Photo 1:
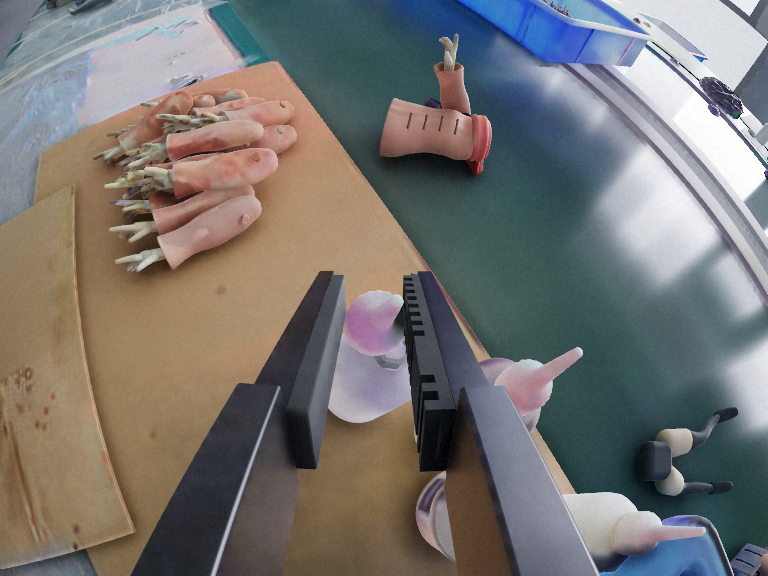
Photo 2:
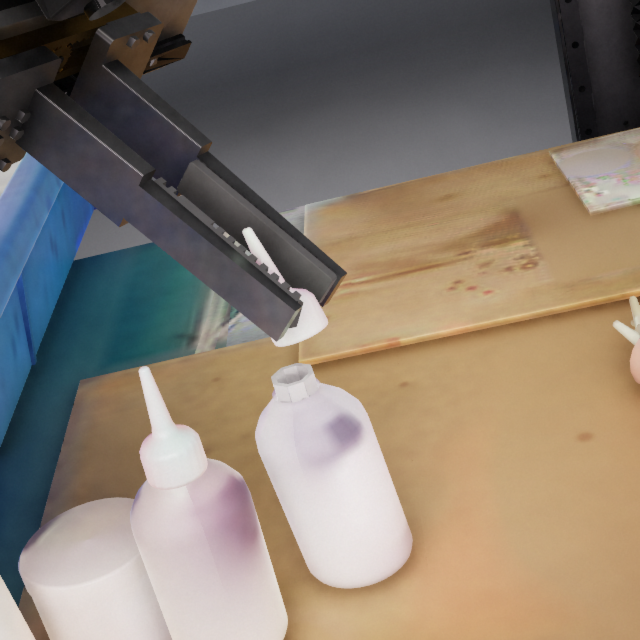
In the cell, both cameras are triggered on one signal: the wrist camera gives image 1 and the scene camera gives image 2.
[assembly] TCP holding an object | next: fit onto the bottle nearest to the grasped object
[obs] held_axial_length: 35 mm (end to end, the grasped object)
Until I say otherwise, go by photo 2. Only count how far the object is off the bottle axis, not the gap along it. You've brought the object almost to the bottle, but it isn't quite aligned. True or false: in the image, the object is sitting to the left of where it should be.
False
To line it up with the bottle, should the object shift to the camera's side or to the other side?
the camera's side
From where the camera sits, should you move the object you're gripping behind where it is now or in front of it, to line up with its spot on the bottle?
In front
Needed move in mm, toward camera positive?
5 mm
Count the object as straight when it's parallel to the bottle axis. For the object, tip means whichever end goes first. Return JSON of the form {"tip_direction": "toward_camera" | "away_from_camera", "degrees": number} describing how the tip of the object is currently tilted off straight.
{"tip_direction": "toward_camera", "degrees": 8}
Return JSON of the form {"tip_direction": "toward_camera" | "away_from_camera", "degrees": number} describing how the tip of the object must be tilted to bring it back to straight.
{"tip_direction": "away_from_camera", "degrees": 8}
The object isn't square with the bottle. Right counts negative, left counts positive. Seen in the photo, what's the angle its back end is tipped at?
11°
